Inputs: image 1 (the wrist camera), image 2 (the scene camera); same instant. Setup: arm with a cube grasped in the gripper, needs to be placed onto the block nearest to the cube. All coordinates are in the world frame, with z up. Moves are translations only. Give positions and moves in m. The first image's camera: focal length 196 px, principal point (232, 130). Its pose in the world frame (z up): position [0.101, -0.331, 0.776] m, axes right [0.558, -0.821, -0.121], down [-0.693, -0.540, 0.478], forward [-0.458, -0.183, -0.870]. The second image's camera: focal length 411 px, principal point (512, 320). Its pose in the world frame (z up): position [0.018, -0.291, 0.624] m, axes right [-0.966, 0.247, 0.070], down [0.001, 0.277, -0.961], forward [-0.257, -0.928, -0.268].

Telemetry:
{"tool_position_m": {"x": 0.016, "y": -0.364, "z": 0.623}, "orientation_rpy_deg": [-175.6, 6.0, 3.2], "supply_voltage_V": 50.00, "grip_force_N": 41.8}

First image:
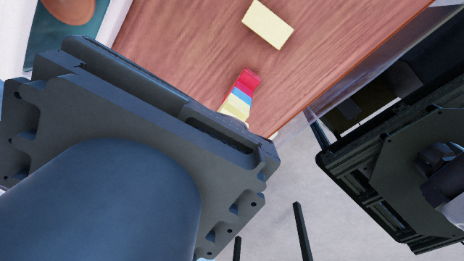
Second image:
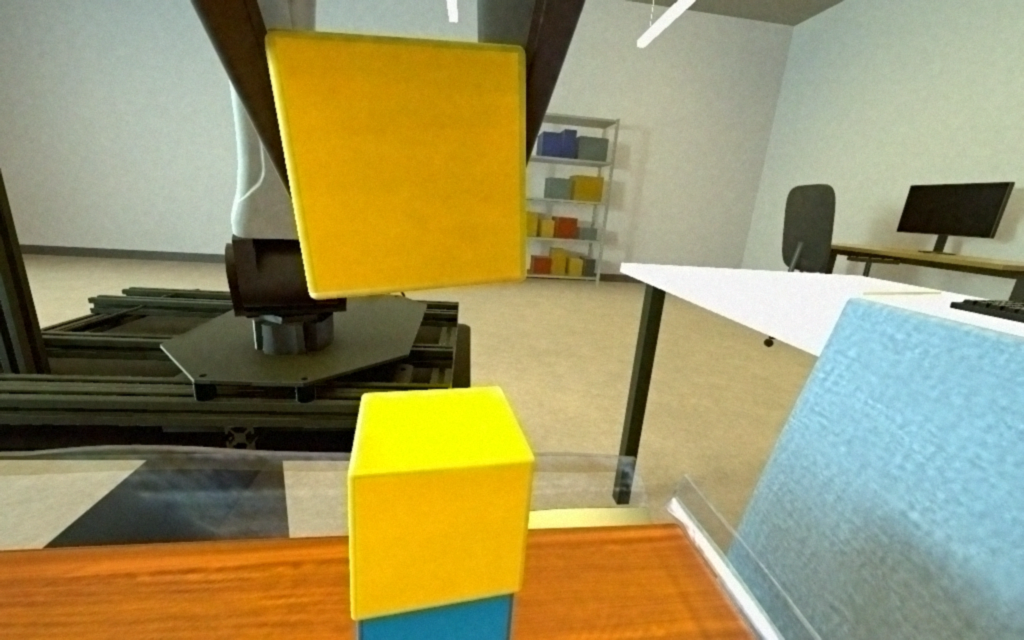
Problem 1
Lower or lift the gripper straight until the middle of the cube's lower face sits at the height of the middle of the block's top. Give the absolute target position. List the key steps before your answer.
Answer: Now at {"x": 0.016, "y": -0.364, "z": 0.623}
Move by {"x": 0.000, "y": 0.000, "z": -0.029}
x: 0.016 + 0.000 = 0.016
y: -0.364 + 0.000 = -0.364
z: 0.623 - 0.029 = 0.594
So: {"x": 0.016, "y": -0.364, "z": 0.594}
